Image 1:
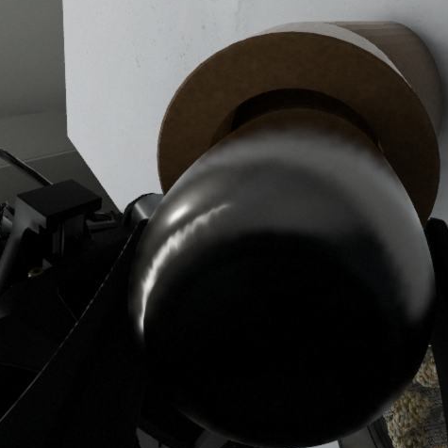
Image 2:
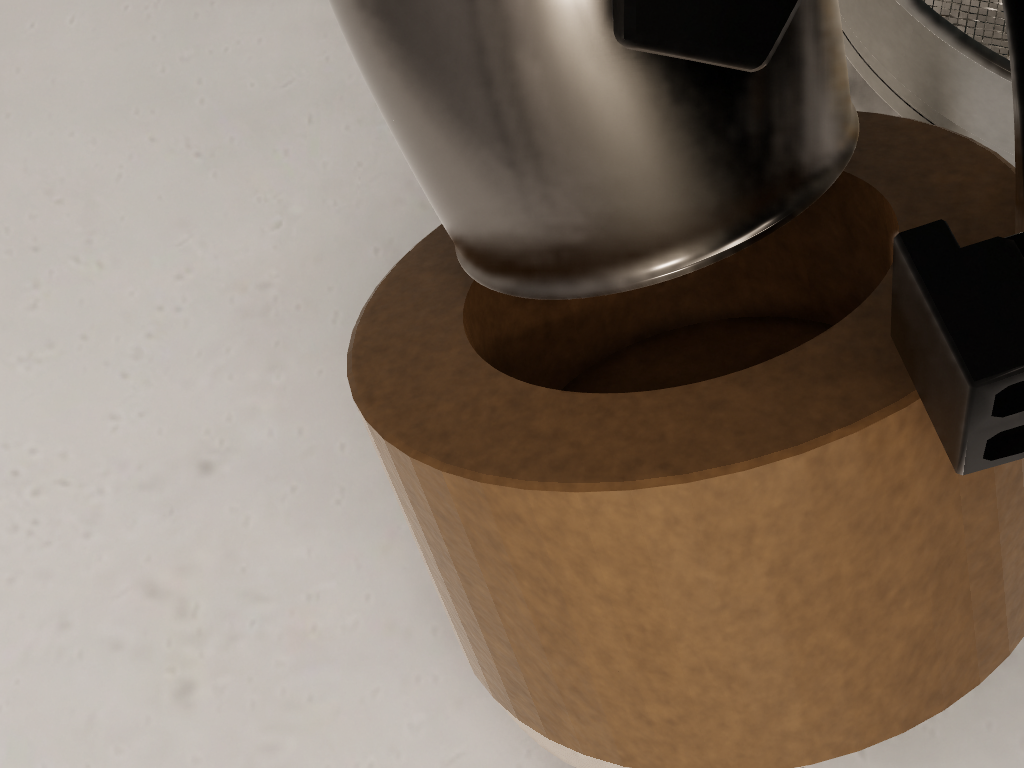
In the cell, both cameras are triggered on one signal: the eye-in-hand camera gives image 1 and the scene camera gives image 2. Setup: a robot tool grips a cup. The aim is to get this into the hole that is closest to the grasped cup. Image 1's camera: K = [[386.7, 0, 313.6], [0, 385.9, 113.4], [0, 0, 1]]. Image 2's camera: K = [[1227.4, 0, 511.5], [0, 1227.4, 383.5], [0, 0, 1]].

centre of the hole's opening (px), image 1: [295, 176]

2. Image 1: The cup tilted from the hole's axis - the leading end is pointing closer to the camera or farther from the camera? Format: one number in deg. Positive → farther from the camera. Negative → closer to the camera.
5

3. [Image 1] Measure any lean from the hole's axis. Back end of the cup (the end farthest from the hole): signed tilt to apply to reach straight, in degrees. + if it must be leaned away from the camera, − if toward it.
5°
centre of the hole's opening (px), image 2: [671, 261]
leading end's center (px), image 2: [649, 181]
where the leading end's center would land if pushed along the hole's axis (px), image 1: [304, 177]
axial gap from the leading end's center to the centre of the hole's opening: 14 mm
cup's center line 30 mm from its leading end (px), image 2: [593, 16]
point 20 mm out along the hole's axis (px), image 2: [646, 157]
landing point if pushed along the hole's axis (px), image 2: [666, 251]
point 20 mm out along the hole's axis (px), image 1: [289, 200]
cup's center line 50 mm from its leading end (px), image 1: [286, 274]
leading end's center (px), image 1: [300, 194]
